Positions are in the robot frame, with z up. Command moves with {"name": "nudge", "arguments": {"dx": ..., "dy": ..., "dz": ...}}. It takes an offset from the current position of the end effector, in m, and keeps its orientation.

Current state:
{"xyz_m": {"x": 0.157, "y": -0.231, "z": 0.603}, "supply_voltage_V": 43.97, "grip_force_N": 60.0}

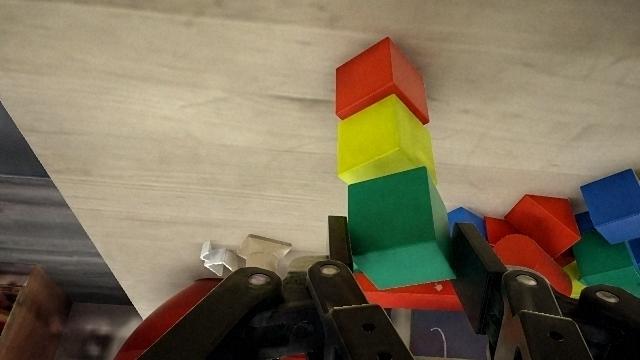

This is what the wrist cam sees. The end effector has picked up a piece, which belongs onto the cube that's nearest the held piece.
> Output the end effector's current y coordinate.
-0.231
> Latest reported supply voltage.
43.97 V
